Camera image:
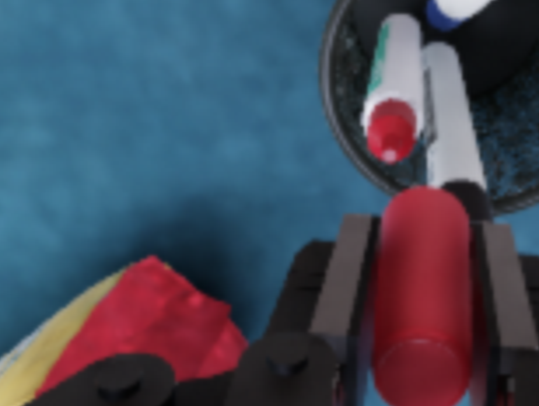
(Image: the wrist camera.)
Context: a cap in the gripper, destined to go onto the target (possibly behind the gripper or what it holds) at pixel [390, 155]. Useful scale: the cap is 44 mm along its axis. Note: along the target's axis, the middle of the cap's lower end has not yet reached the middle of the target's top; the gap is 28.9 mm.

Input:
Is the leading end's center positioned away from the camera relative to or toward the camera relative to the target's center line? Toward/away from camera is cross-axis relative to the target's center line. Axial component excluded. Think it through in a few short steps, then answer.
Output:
Leading end at (425,226), target at (390,155)
Gap along the axis ≈ 28.9 mm
Pushed straight on, it lands at (419,166)
Its miss has a component of 12.6 px away from the camera
Scale that way ≈ 3.95 px/mm
Offset = 12.6 / 3.95 = 3.2 mm
Final answer: Away
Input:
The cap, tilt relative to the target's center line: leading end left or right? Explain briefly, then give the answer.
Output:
Leading end at (425,226)
30 mm back along its center line: (422,318)
If it were straight, that would be at (434,319)
The difference has a component of 11.6 px left
At about 6.26 px/mm, that's 11.6 / 6.26 = 1.9 mm
Its tail end leans asin(1.9 / 30) = 4° that way, so its leading end points right
Final answer: Right
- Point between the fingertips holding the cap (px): (423,288)
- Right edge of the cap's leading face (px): (469,225)
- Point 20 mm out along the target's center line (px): (390,193)
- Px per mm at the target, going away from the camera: 4.0
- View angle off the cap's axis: 28 degrees
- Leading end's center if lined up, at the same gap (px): (390,213)
